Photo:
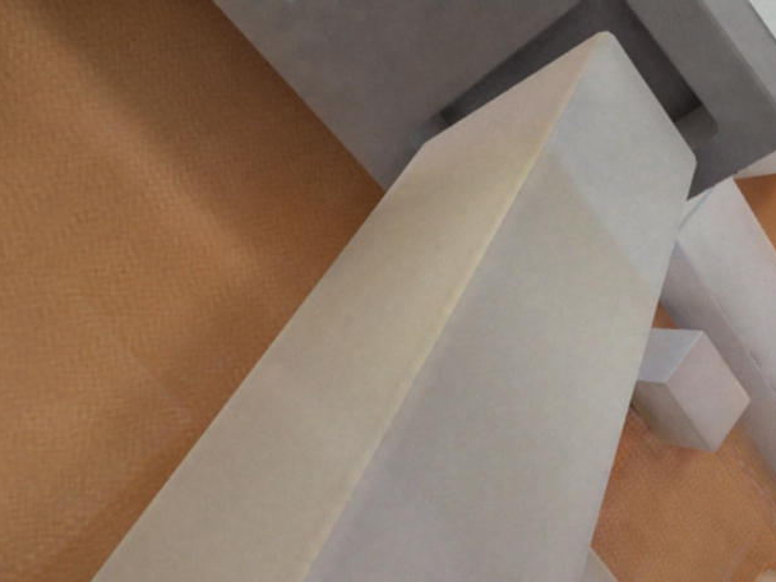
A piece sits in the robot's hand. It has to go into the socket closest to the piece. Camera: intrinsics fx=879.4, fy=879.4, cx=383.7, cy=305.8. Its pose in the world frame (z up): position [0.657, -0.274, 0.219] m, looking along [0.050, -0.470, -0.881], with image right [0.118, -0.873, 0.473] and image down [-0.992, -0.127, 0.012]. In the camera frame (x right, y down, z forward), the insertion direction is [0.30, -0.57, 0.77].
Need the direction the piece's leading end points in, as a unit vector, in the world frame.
[0.67, -0.59, -0.45]
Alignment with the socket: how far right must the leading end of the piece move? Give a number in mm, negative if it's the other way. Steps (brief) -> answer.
Leading end at (552, 151), socket at (554, 134)
Gap along the axis ≈ 5.7 mm
Pushed straight in, it lands at (557, 138)
Its miss has a component of 3.5 px right
Scale that way ≈ 5.23 px/mm
Offset = 3.5 / 5.23 = 0.7 mm
Final answer: -0.7
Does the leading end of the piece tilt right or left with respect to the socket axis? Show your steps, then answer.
Leading end at (552, 151)
50 mm back along its center line: (468, 309)
If it were straight, that would be at (500, 300)
The difference has a component of 27.8 px left
At about 6.89 px/mm, that's 27.8 / 6.89 = 4.0 mm
Its back end leans asin(4.0 / 50) = 5° that way, so its leading end points right
Final answer: Right
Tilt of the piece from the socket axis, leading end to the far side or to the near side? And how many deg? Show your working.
If it were straight, the piece would be seen about 26° from end-on
It's seen about 31° from end-on
Its back end leans 31 - 26 = 5° to the far side, so its leading end points to the near side
Final answer: 5° to the near side
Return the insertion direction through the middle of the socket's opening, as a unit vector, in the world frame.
[0.64, -0.55, -0.54]
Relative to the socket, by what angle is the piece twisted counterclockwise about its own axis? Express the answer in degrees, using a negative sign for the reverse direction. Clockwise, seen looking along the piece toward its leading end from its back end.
-3
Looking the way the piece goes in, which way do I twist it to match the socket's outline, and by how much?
Counterclockwise, 3°
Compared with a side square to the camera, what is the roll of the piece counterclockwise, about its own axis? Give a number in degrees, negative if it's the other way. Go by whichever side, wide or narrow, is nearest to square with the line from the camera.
-30
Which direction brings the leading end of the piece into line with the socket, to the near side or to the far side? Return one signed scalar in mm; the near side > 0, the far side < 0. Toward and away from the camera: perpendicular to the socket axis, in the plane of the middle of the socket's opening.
0.5
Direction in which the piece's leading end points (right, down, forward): [0.38, -0.59, 0.71]
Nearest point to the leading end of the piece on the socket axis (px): (550, 147)
